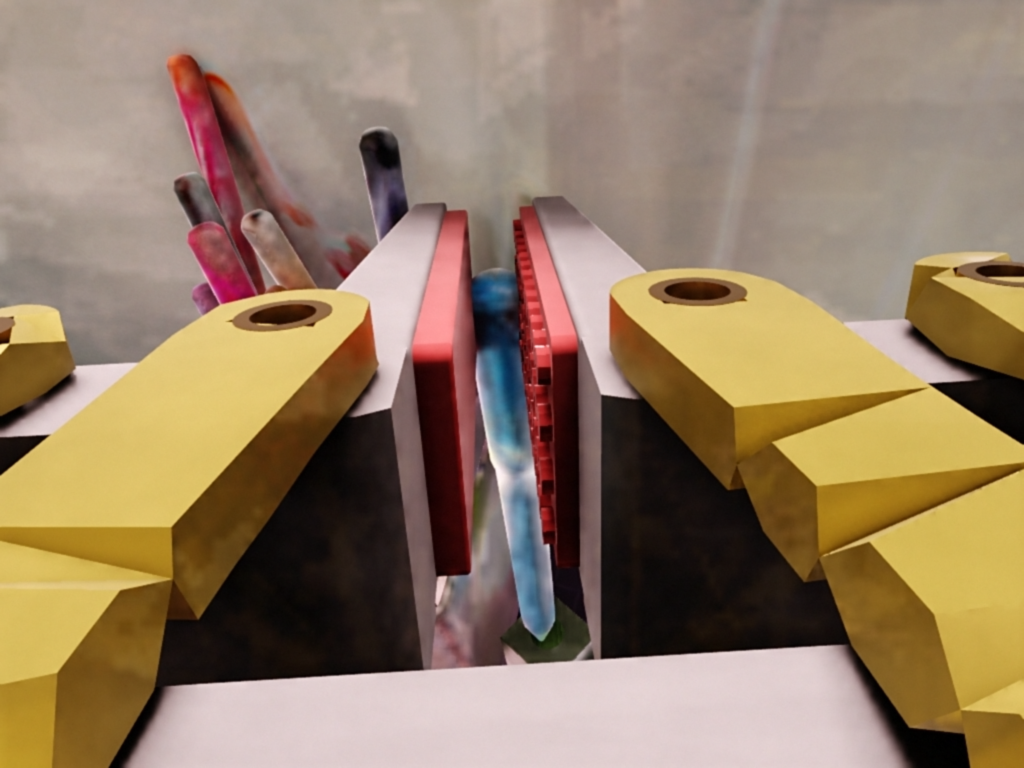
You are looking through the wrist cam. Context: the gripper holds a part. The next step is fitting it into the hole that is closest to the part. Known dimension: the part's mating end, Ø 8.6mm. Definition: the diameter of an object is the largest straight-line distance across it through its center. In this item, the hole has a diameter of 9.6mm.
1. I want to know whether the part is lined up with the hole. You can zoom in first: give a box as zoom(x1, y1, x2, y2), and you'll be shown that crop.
zoom(470, 580, 610, 720)
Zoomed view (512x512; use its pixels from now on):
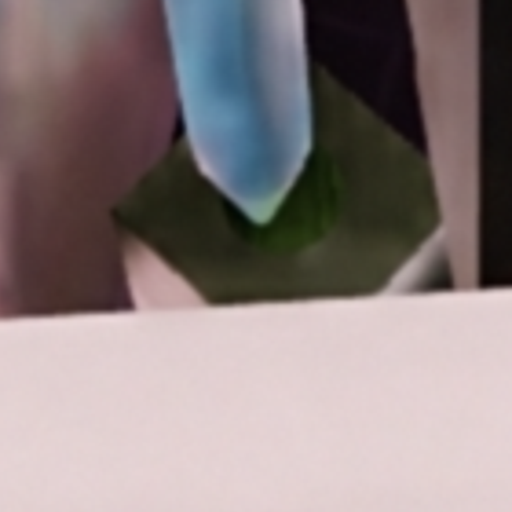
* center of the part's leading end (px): (260, 213)
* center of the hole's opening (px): (281, 191)
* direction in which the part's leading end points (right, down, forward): [0.08, 0.65, 0.76]
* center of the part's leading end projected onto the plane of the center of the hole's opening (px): (266, 247)
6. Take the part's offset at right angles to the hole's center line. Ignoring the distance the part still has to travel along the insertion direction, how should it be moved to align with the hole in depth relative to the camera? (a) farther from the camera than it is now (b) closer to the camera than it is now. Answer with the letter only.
a
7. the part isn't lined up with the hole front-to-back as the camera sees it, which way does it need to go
back, away from the camera
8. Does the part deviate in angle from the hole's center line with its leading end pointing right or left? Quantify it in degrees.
left, 1°
